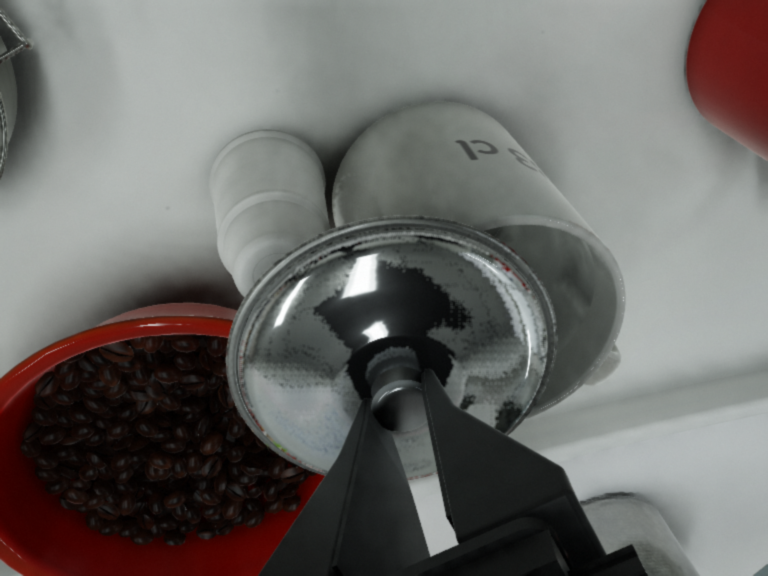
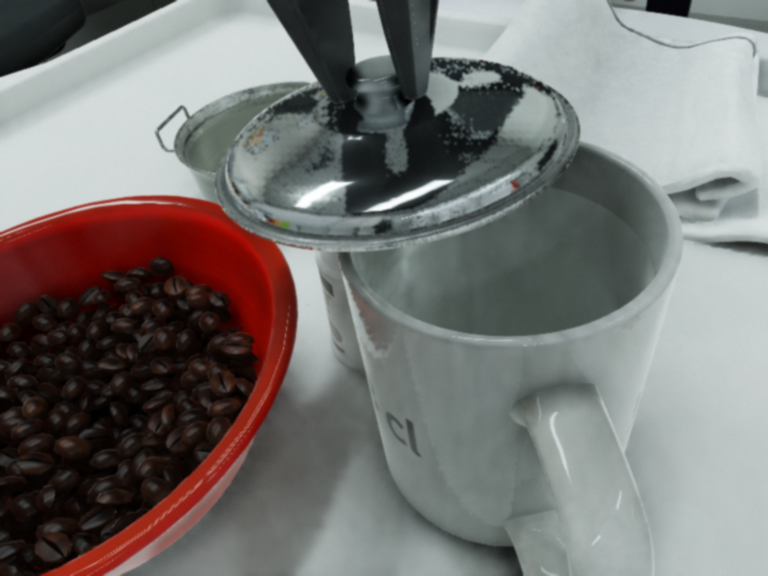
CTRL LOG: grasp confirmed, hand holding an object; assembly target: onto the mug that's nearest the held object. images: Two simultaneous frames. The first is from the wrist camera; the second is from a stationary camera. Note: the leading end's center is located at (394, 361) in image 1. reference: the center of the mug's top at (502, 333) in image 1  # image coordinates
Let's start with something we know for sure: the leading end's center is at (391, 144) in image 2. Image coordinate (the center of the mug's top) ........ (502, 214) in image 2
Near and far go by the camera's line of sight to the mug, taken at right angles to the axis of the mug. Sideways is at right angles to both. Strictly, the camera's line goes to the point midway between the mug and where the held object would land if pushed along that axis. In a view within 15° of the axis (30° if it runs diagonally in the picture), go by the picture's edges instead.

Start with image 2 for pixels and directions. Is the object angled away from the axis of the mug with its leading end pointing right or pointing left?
right

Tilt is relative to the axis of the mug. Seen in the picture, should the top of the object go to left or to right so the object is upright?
right

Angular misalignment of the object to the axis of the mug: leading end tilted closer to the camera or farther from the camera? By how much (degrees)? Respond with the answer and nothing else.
closer, 3°

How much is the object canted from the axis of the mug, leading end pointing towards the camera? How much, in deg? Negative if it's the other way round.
3

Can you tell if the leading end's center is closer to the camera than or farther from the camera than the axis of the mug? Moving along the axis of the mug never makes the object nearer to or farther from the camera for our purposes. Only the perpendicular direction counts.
farther

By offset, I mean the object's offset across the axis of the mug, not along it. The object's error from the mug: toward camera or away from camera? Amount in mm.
Away from camera, 23.0 mm.
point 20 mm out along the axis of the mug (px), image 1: (526, 375)
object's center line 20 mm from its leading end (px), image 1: (403, 408)
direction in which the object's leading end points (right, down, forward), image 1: [-0.11, -0.53, 0.84]
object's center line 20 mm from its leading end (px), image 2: (378, 69)
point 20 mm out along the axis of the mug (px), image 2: (505, 141)
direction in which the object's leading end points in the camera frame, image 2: [0.17, 0.75, 0.64]
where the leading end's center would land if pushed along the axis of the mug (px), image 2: (394, 169)
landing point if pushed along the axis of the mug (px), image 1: (389, 345)
